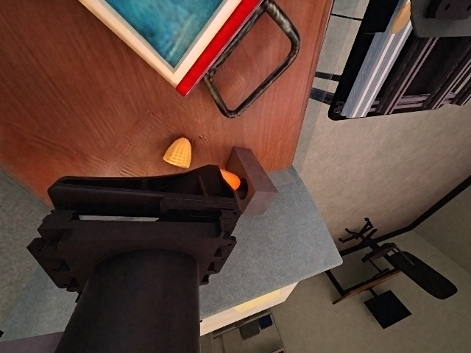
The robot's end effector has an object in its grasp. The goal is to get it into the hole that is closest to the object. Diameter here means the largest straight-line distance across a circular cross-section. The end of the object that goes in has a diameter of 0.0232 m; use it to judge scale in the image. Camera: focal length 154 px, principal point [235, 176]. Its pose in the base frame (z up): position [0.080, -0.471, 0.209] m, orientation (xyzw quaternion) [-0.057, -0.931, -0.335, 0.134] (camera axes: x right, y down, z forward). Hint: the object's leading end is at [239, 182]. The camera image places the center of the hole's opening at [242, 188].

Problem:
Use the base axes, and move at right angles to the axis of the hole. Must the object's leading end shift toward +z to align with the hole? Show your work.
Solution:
Move toward the bottom of the picture ≈ 7.6 mm, along [0.28, 0.73, 0.63]
Move further from the camera ≈ -3.7 mm, along [0.22, 0.59, -0.78]
z: 7.6 × 0.63 + -3.7 × -0.78 = 7.7 mm
=> yes

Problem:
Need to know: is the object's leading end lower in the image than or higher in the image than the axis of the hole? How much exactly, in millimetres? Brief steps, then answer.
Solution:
Leading end at [239, 182], hole at [242, 188]
Gap along the axis ≈ 2.7 mm
Pushed straight in, it lands at [241, 182]
Its miss has a component of 5.9 px toward the top of the picture
Scale that way ≈ 0.77 px/mm
Offset = 5.9 / 0.77 = 7.7 mm
=> 7.7 mm higher

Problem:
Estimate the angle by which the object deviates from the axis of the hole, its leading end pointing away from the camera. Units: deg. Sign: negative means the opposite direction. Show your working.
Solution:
If it were straight, the object would be seen about 63° from end-on
It's seen about 61° from end-on
Its tail end leans 63 - 61 = 2° nearer to the camera, so its leading end points further from the camera
=> 2

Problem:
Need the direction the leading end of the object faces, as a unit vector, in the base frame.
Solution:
[-0.94, 0.34, -0.06]

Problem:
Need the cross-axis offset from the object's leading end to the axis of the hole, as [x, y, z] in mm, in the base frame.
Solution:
[1.3, 3.4, 7.7]

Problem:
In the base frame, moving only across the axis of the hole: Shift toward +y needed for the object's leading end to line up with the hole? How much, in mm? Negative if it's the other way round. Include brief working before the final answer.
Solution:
Move toward the bottom of the picture ≈ 7.6 mm, along [0.28, 0.73, 0.63]
Move further from the camera ≈ -3.7 mm, along [0.22, 0.59, -0.78]
y: 7.6 × 0.73 + -3.7 × 0.59 = 3.4 mm
=> 3.4

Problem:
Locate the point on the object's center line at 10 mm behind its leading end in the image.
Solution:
[232, 182]

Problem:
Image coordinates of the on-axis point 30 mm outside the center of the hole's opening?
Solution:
[220, 187]

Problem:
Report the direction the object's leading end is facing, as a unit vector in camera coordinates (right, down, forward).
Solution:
[0.89, 0.04, 0.46]
